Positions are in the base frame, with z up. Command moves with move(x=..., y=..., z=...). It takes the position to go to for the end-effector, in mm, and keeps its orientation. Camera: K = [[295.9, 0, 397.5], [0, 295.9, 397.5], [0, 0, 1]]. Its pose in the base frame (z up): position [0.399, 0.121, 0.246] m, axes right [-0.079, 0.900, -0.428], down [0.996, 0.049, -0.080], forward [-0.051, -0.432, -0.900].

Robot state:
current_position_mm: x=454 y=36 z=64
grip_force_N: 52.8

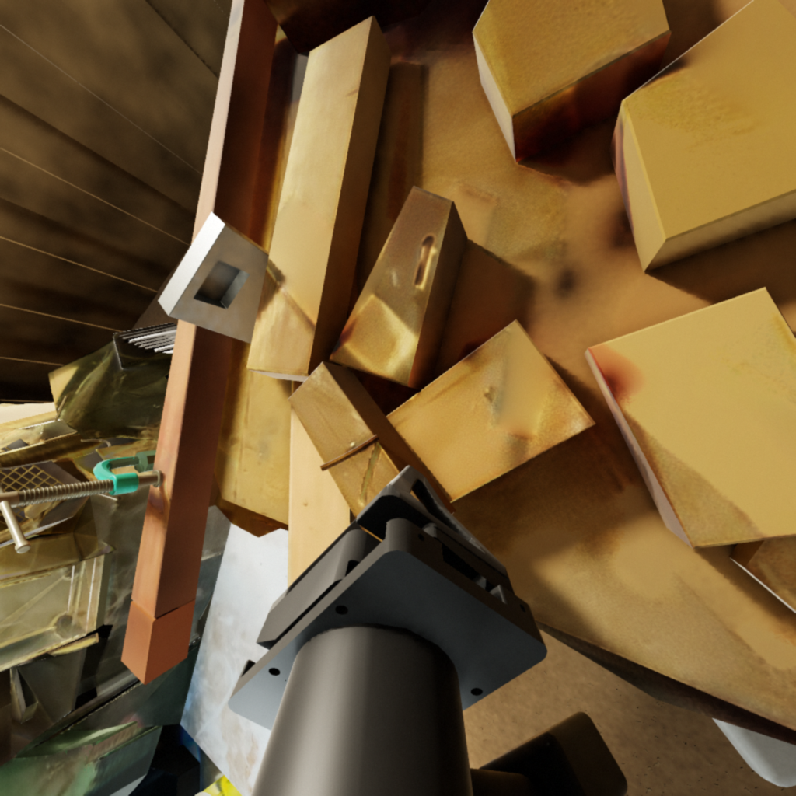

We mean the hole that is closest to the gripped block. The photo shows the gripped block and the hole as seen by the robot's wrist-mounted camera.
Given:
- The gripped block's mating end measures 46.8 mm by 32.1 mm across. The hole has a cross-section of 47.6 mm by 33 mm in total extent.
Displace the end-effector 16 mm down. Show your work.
Now at x=454 y=36 z=64
Move by x=0 y=0 z=-16
x: 454 + 0 = 454
y: 36 + 0 = 36
z: 64 - 16 = 48
Answer: move(x=454, y=36, z=48)
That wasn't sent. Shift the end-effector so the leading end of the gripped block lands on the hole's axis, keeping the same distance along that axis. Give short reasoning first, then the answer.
Now at x=454 y=36 z=64
Move by x=2 y=-1 z=11
x: 454 + 2 = 456
y: 36 - 1 = 35
z: 64 + 11 = 75
Answer: move(x=456, y=35, z=75)
